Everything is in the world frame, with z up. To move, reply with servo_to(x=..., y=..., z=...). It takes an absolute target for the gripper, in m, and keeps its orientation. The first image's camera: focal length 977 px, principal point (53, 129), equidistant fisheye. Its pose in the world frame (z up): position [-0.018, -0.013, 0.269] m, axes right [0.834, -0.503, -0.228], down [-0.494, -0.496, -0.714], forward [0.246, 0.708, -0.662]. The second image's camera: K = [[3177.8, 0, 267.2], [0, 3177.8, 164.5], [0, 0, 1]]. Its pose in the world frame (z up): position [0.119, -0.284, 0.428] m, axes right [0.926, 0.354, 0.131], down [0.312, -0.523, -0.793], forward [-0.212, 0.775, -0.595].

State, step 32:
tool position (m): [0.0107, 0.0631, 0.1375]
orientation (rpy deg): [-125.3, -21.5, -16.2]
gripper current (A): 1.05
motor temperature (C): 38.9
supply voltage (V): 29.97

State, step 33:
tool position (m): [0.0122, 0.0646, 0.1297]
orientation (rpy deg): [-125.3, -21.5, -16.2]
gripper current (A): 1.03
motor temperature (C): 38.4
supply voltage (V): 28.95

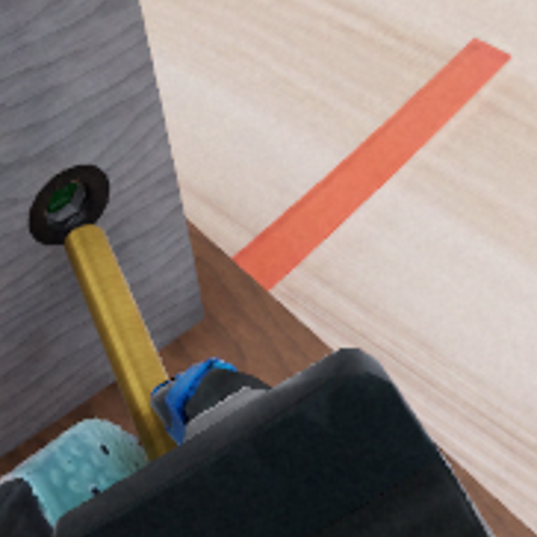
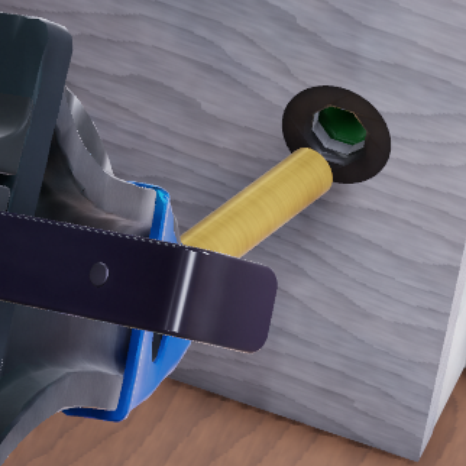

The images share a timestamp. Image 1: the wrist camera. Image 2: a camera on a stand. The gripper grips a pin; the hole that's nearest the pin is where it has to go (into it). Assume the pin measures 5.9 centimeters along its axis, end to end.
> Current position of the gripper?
[0.0122, 0.0646, 0.1297]
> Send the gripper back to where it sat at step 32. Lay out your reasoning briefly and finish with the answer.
Now at [0.0122, 0.0646, 0.1297]
Move by [-0.0015, -0.0015, 0.0078]
x: 0.0122 - 0.0015 = 0.0107
y: 0.0646 - 0.0015 = 0.0631
z: 0.1297 + 0.0078 = 0.1375
Answer: servo_to(x=0.0107, y=0.0631, z=0.1375)
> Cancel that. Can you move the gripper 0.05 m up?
servo_to(x=0.0122, y=0.0646, z=0.1797)
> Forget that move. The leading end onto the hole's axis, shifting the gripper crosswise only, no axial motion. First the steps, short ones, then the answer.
Now at [0.0122, 0.0646, 0.1297]
Move by [0.0013, 0.0000, 0.0036]
x: 0.0122 + 0.0013 = 0.0135
y: 0.0646 + 0.0000 = 0.0646
z: 0.1297 + 0.0036 = 0.1333
Answer: servo_to(x=0.0135, y=0.0646, z=0.1333)
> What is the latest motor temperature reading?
38.4 C
